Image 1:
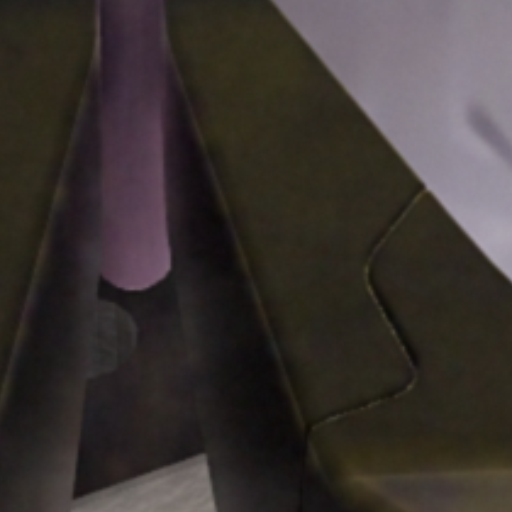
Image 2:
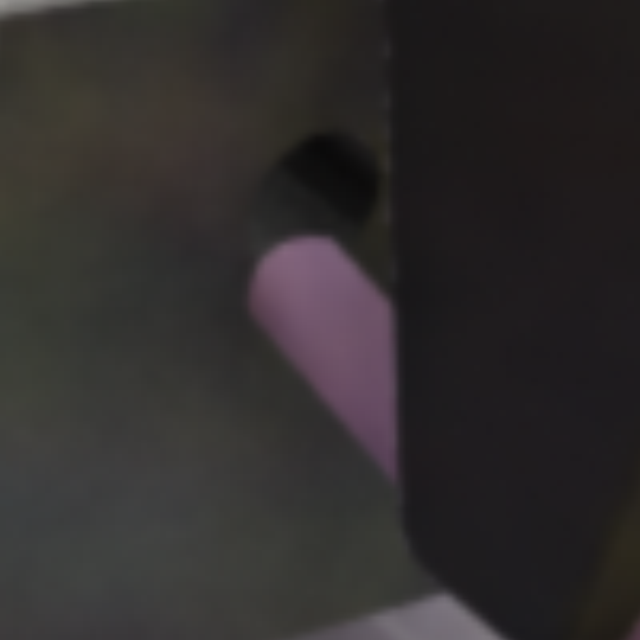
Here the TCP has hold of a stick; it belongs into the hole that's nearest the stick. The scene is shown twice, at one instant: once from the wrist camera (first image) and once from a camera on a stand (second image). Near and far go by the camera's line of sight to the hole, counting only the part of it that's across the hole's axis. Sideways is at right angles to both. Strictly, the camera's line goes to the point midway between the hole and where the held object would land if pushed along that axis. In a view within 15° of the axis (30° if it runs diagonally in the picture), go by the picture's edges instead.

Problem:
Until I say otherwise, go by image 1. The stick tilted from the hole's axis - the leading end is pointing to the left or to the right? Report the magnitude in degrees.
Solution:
left, 1 degree
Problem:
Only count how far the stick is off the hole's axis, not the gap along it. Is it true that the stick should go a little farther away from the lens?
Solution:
No
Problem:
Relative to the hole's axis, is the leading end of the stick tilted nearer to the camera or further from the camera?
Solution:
nearer
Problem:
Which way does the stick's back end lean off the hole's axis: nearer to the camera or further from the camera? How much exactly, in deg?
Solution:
further, 7 degrees
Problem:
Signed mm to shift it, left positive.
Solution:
4.2 mm
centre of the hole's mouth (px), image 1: (83, 337)
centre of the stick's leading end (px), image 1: (134, 273)
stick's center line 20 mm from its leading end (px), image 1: (130, 52)
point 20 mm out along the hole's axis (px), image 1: (70, 141)
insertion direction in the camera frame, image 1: [-0.02, 0.79, 0.61]
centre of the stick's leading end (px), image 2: (287, 272)
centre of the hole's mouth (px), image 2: (314, 203)
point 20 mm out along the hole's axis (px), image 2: (560, 401)
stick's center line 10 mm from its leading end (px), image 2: (393, 392)
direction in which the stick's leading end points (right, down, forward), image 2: [-0.42, -0.53, 0.74]
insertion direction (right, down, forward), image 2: [-0.48, -0.43, 0.76]
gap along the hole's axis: 4.4 mm
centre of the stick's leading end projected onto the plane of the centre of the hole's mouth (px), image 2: (238, 231)
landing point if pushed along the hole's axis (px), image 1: (136, 313)
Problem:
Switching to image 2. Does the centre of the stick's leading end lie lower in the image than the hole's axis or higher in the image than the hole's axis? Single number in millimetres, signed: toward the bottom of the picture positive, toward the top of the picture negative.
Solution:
3.6
